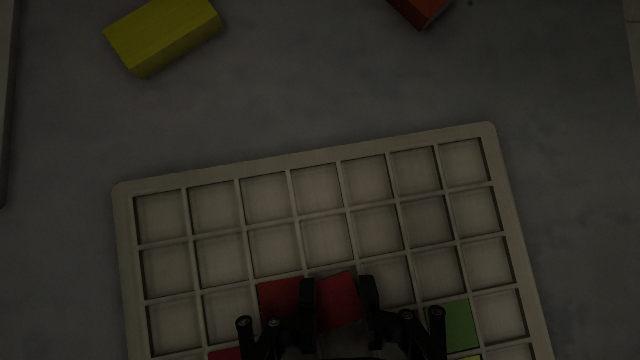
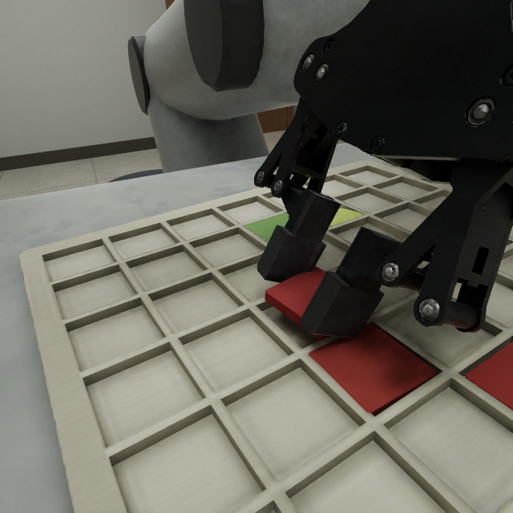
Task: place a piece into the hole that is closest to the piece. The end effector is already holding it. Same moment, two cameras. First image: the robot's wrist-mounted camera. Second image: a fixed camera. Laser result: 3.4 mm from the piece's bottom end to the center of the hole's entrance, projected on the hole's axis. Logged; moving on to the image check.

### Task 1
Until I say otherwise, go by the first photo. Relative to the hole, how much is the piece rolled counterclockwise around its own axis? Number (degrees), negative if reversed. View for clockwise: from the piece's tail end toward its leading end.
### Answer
9
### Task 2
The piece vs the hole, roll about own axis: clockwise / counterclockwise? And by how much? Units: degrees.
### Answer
counterclockwise, 9°
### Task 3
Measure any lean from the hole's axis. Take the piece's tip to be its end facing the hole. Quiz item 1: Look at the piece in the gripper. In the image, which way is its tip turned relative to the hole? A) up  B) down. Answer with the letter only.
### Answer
A
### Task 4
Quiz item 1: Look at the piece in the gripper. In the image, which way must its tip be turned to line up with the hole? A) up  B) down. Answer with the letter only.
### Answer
B
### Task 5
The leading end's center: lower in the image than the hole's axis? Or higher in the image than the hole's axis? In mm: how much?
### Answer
lower, 2.3 mm
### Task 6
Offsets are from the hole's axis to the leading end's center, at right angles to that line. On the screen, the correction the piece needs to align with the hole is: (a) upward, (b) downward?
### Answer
(a) upward
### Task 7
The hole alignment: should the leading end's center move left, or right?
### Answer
right
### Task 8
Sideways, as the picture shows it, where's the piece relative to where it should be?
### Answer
Too far left
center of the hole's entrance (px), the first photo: [336, 294]
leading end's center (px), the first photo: [334, 300]
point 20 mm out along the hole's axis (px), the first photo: [340, 303]
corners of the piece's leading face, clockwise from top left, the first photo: [303, 285], [349, 268], [365, 314], [319, 331]
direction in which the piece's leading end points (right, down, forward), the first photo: [0.00, 0.04, 1.00]
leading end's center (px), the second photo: [317, 303]
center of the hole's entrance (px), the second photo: [309, 311]
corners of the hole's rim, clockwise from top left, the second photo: [255, 305], [314, 280], [366, 316], [302, 349]
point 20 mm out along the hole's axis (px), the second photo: [310, 260]
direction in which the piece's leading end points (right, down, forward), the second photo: [-0.05, 0.86, 0.51]
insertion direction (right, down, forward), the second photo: [0.04, 0.86, 0.50]
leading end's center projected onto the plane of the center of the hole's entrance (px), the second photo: [317, 311]
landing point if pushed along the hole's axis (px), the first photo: [334, 298]
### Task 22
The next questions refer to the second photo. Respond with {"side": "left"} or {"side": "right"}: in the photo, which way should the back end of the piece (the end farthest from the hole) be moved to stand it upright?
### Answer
{"side": "left"}
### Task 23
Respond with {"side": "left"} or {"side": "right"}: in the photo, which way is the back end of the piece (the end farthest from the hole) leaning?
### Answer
{"side": "right"}
